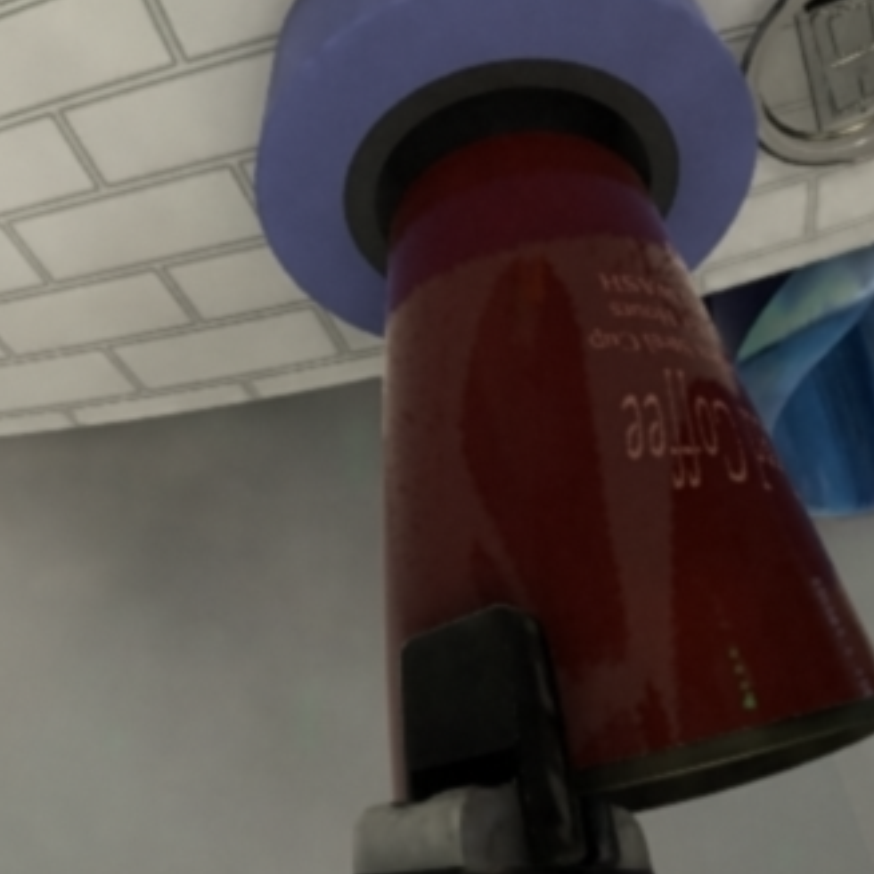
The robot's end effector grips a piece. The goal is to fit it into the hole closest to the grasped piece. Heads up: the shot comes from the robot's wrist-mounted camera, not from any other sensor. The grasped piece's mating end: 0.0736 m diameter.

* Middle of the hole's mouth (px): (515, 201)
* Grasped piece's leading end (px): (521, 232)
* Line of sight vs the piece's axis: 46 degrees
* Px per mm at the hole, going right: 3.8
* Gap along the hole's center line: 5.7 mm
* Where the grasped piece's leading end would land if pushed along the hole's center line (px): (518, 217)
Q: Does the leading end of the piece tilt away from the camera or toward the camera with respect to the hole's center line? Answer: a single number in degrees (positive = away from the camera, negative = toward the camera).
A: 1
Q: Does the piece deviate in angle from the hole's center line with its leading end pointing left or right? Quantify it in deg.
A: Right, 1 degree
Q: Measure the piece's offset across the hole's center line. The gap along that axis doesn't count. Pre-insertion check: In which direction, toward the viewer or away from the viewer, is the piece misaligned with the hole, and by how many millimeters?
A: Away from the viewer, 6.1 mm
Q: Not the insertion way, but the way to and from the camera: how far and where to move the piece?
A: 6.1 mm closer to the camera
